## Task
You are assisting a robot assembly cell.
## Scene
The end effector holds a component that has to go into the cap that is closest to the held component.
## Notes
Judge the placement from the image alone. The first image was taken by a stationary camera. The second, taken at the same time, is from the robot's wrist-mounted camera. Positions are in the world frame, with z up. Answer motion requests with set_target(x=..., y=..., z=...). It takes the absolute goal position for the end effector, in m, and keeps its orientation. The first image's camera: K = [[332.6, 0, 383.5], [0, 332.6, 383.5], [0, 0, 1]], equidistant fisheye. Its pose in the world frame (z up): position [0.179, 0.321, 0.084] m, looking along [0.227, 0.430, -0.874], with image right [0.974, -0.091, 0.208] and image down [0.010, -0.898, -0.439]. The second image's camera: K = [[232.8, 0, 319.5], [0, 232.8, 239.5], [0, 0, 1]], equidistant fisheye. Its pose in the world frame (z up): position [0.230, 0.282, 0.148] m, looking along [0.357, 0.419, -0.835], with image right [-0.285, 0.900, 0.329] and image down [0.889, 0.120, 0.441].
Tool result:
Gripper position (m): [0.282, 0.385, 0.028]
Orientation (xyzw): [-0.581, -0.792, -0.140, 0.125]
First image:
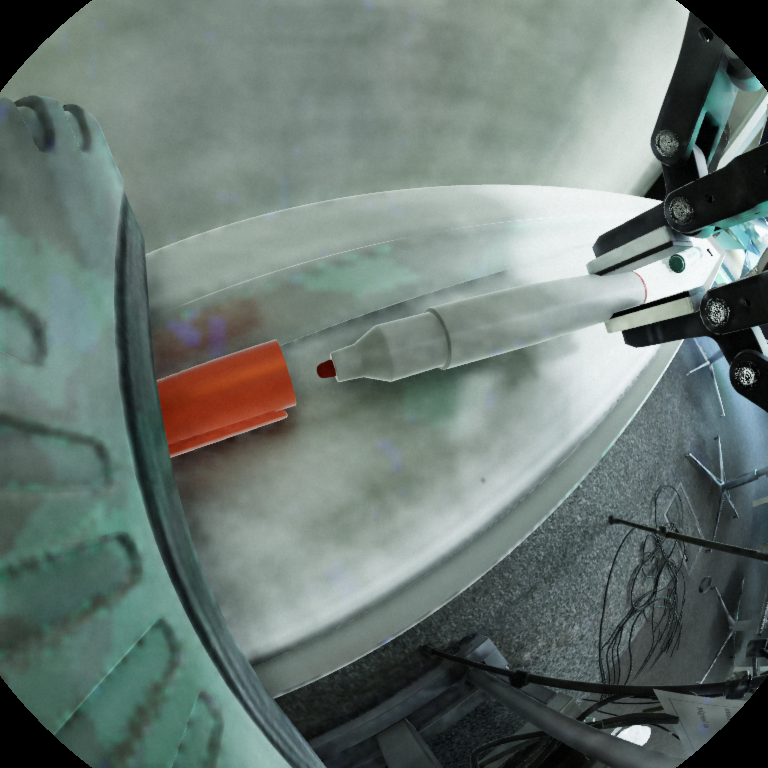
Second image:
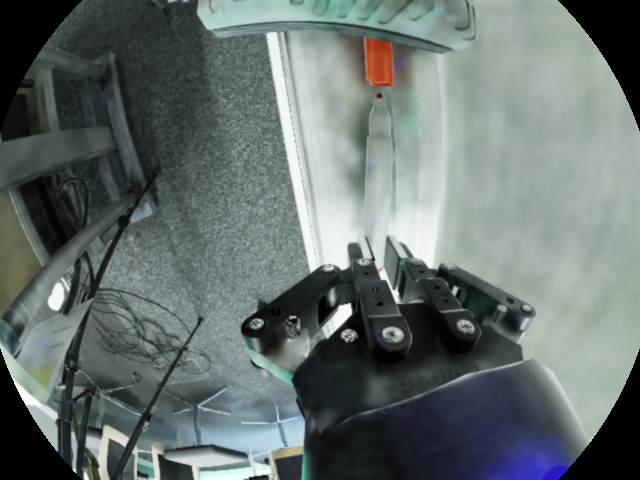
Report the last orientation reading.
[-0.581, -0.792, -0.140, 0.125]

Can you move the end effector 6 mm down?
set_target(x=0.282, y=0.385, z=0.022)
